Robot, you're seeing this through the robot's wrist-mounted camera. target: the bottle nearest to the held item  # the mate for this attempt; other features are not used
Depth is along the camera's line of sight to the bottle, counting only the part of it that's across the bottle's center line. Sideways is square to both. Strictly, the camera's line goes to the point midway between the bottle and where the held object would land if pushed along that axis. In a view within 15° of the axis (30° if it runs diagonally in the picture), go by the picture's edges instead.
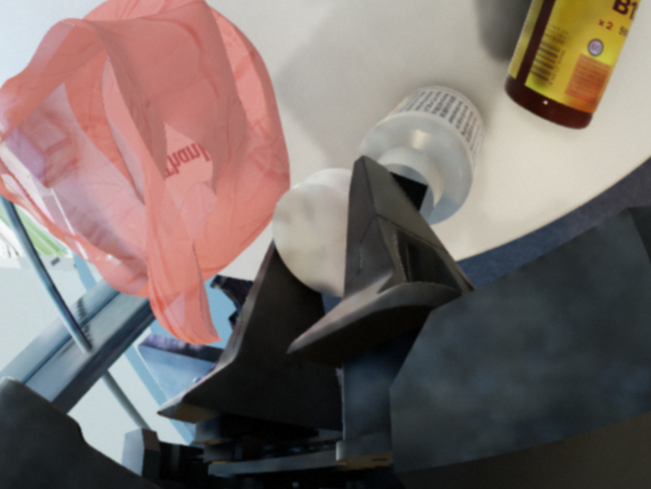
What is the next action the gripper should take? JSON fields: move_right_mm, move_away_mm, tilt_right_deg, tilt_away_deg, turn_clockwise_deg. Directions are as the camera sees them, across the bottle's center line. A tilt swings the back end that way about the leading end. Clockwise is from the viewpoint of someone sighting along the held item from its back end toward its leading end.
{"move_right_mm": 10.8, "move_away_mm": 5.2, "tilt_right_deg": 6, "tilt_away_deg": 1, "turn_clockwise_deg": 0}
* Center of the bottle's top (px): [397, 198]
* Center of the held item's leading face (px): [344, 224]
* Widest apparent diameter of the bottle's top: 74 px
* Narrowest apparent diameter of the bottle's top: 63 px
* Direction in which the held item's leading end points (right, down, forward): [0.45, -0.42, 0.78]
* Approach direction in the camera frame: [0.37, -0.50, 0.78]
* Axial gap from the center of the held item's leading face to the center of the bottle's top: 42.5 mm
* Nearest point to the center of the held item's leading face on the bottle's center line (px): [364, 252]
